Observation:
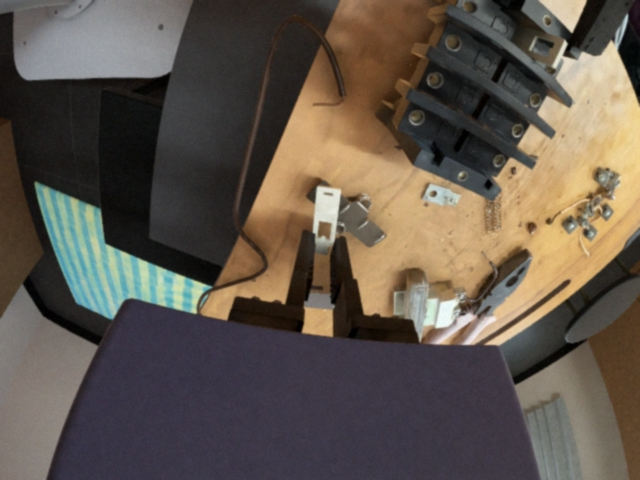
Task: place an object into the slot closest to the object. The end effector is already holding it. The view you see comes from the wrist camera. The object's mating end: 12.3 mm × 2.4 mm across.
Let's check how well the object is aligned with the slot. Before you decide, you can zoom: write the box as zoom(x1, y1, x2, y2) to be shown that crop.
zoom(200, 150, 370, 320)
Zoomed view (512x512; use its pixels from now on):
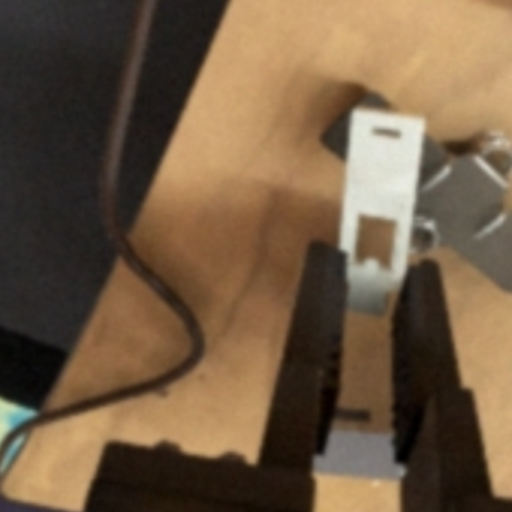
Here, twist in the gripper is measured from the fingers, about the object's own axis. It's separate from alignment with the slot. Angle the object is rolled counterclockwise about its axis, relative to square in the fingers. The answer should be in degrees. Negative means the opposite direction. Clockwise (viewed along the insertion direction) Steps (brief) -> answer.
Across its leading end, its midline runs from [346, 307] to [386, 315]
Square in the fingers, that would run from [346, 310] to [386, 313]
So it's rolled about 13° clockwise
Answer: -13
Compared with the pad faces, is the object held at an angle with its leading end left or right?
Right
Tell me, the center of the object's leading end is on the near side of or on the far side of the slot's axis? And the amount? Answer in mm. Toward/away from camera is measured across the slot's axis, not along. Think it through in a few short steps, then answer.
Leading end at [366, 311], slot at [337, 413]
Gap along the axis ≈ 19.8 mm
Pushed straight in, it lands at [355, 379]
Its miss has a component of 36.2 px to the far side
Scale that way ≈ 3.79 px/mm
Offset = 36.2 / 3.79 = 9.6 mm
Answer: Far side, 9.6 mm
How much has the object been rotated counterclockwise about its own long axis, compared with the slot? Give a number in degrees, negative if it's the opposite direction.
-12
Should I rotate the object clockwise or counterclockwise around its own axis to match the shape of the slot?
Counterclockwise
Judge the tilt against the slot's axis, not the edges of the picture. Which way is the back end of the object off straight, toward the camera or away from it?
Away from the camera, by 14°.
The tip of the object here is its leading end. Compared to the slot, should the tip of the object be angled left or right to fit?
Left.
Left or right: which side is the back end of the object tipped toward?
Left
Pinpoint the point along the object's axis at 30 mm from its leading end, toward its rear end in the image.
[383, 162]
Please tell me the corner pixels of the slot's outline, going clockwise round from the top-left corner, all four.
[305, 404], [370, 410], [370, 422], [304, 416]
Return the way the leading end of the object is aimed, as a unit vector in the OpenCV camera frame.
[-0.09, 0.88, 0.46]
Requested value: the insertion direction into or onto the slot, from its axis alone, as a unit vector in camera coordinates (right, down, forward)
[-0.11, 0.74, 0.66]
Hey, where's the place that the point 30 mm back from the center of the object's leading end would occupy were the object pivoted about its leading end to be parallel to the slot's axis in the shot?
[386, 183]
